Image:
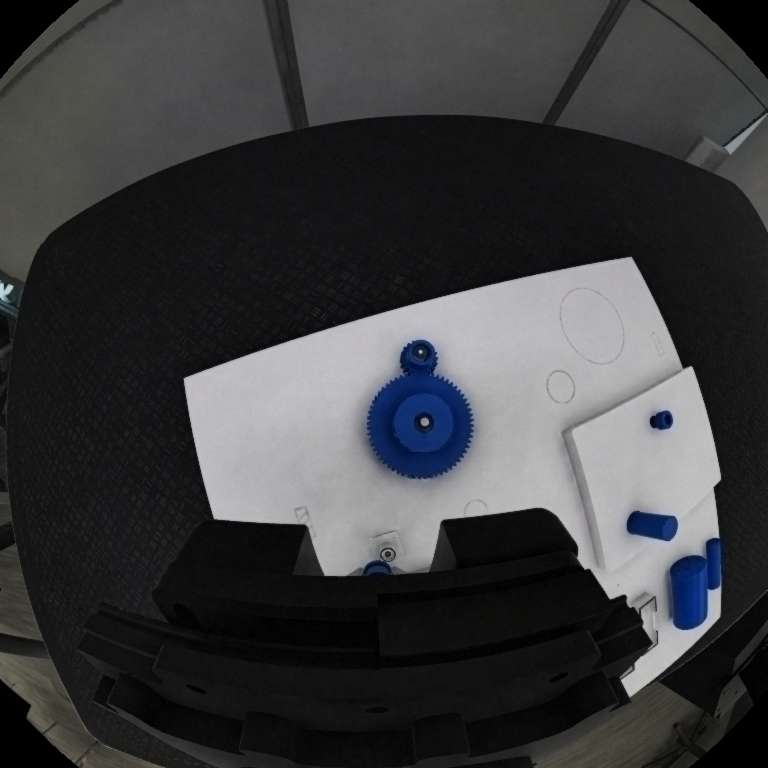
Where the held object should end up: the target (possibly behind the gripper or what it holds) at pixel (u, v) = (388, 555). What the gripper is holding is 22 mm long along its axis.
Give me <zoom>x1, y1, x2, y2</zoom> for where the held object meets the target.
<zoom>310, 520, 410, 620</zoom>
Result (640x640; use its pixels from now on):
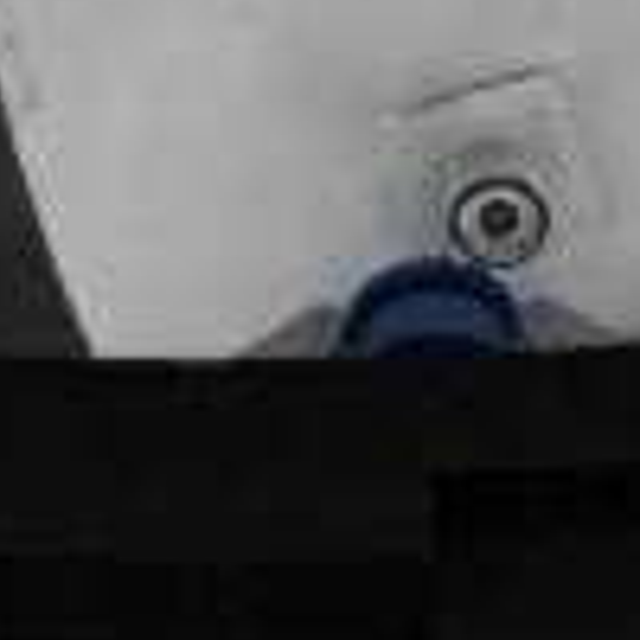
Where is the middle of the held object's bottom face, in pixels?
(433,339)
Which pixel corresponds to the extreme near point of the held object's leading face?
(427,253)
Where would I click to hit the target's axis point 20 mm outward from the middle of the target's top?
(507,294)
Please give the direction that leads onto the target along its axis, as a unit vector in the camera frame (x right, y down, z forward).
[-0.02, 0.22, 0.97]
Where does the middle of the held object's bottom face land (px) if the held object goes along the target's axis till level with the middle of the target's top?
(432,270)
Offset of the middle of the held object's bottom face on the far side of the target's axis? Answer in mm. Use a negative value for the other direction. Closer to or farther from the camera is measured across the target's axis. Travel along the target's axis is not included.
3.9
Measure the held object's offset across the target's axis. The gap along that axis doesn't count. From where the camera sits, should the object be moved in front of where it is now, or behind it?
in front
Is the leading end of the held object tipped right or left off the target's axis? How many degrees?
Hard to tell from this view: probably between 16° left and 16° right. I'd look again from closer, or from another side.
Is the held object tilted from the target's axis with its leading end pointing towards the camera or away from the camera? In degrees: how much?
Can't tell exactly from this view: probably between 30° towards and 2° away. I'd look again from closer, or from another side.
